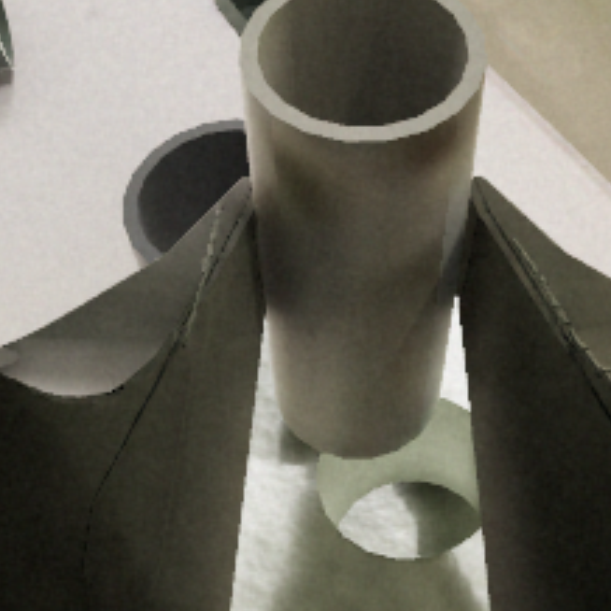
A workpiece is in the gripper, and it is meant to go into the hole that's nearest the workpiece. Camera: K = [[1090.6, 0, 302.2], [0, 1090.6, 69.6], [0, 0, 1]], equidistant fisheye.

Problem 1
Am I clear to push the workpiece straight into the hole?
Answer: No. Tilt the workpiece's rear end 3° to the left, pivoting on its leading end. Shift the workpiece 7.3 mm to the right and 14.6 mm toward the viewer. Then slide it straight in.
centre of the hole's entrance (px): x=409, y=472
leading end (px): x=357, y=384
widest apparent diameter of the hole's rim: 187 px
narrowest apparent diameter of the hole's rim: 165 px
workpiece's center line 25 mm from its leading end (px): x=359, y=302
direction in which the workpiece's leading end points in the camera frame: [0.03, 0.70, 0.71]
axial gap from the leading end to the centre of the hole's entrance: 4.3 mm
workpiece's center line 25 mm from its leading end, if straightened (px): x=348, y=300
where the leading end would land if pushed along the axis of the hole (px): x=359, y=397
